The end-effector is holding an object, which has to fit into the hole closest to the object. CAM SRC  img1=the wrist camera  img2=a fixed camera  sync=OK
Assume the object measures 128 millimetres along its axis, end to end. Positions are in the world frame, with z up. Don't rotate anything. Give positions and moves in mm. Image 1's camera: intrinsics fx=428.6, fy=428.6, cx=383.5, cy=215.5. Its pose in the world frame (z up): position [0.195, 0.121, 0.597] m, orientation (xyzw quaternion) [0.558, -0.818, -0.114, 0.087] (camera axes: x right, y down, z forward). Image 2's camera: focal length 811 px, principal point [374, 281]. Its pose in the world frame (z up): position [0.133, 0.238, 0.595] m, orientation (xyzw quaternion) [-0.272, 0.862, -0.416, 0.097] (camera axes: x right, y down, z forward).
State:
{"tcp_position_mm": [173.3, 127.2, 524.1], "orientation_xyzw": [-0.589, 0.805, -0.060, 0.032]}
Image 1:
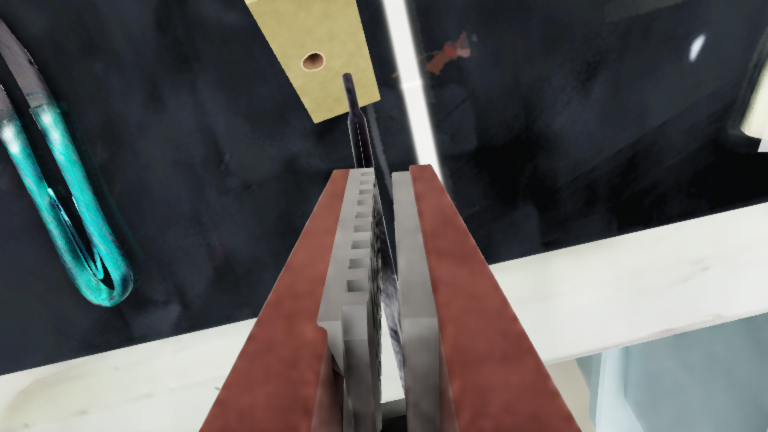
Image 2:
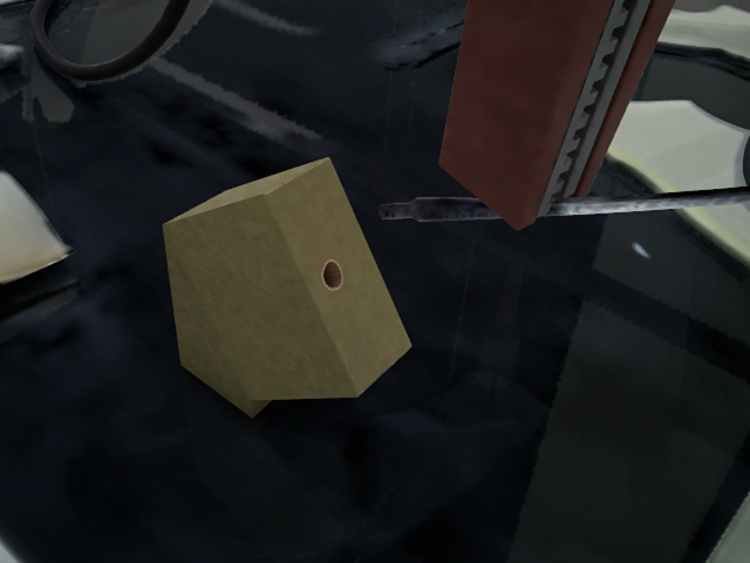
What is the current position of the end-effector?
[173.3, 127.2, 524.1]
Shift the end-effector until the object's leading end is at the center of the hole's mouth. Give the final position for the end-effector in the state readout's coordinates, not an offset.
[179.7, 134.0, 509.4]
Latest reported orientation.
[-0.589, 0.805, -0.060, 0.032]
